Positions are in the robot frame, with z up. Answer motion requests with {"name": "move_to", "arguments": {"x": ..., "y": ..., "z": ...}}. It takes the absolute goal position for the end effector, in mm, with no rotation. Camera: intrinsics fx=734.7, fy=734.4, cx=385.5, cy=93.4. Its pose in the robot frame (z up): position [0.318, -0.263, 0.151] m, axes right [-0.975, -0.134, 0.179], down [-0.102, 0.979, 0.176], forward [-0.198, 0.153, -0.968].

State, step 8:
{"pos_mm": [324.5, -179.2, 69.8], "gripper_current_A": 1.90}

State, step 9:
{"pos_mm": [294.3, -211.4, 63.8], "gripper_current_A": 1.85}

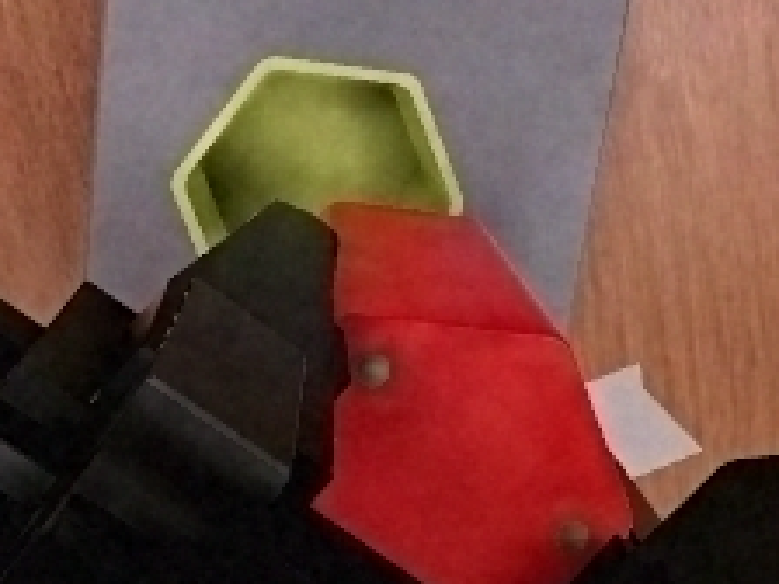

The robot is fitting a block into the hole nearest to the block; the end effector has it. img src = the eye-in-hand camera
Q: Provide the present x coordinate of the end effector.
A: 294.3
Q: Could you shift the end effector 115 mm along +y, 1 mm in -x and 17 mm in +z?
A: {"name": "move_to", "arguments": {"x": 293.3, "y": -96.4, "z": 80.8}}
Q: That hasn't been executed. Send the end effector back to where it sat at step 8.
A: {"name": "move_to", "arguments": {"x": 324.5, "y": -179.2, "z": 69.8}}
